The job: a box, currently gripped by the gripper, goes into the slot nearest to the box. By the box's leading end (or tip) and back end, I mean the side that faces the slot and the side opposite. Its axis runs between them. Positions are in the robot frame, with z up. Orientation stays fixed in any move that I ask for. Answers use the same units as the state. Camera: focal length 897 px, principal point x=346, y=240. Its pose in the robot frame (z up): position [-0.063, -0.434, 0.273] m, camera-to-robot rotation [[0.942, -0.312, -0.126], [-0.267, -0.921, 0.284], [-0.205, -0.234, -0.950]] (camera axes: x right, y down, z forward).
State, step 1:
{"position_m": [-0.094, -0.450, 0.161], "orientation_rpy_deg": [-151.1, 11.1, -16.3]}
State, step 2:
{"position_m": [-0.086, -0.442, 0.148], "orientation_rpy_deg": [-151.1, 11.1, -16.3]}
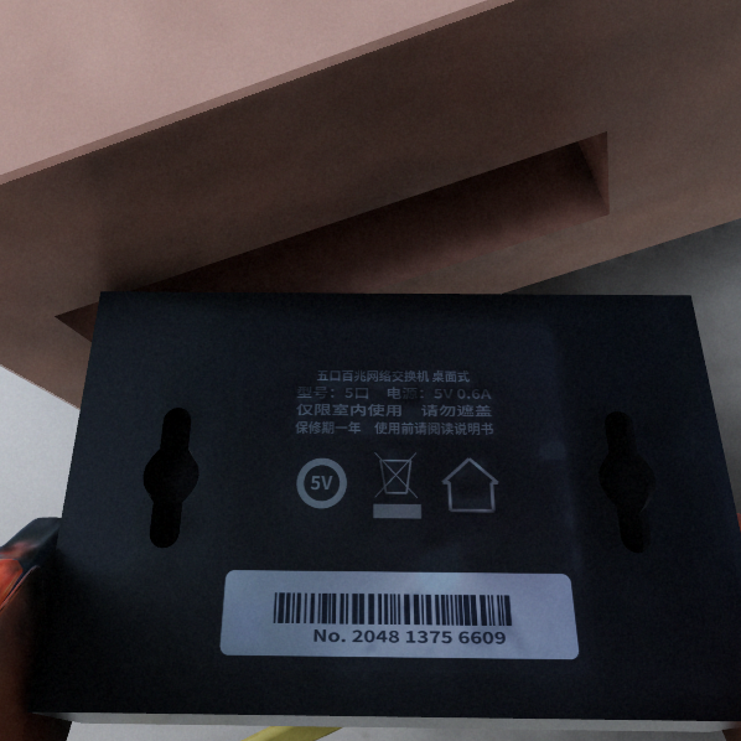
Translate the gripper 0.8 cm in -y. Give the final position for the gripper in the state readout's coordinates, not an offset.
[-0.086, -0.450, 0.148]

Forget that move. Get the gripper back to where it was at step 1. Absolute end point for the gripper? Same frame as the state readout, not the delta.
[-0.094, -0.450, 0.161]
